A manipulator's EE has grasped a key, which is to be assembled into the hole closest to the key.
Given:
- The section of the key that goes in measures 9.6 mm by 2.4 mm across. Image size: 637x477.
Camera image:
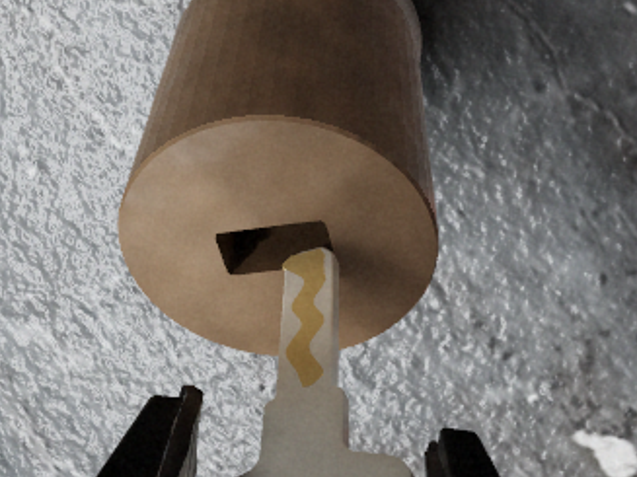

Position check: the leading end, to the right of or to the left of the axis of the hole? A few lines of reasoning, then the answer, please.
Leading end at (310, 255), hole at (275, 248)
Gap along the axis ≈ 0.9 mm
Pushed straight in, it lands at (311, 250)
Its miss has a component of 35.8 px to the right
Scale that way ≈ 7.44 px/mm
Offset = 35.8 / 7.44 = 4.8 mm
=> right
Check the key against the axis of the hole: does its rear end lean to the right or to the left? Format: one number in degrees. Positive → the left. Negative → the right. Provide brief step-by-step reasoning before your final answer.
Leading end at (310, 255)
30 mm back along its center line: (301, 459)
If it were straight, that would be at (299, 459)
The difference has a component of 2.1 px to the right
At about 9.52 px/mm, that's 2.1 / 9.52 = 0.2 mm
Its rear end leans asin(0.2 / 30) = 0° that way
=> 0
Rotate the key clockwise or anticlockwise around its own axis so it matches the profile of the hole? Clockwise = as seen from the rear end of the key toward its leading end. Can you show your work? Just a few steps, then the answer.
Across its leading end, its midline runs from (286, 261) to (335, 248)
Matched to the hole, that would run from (285, 258) to (336, 252)
So it's rolled about 10° anticlockwise
=> clockwise
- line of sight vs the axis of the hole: 44°
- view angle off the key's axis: 44°
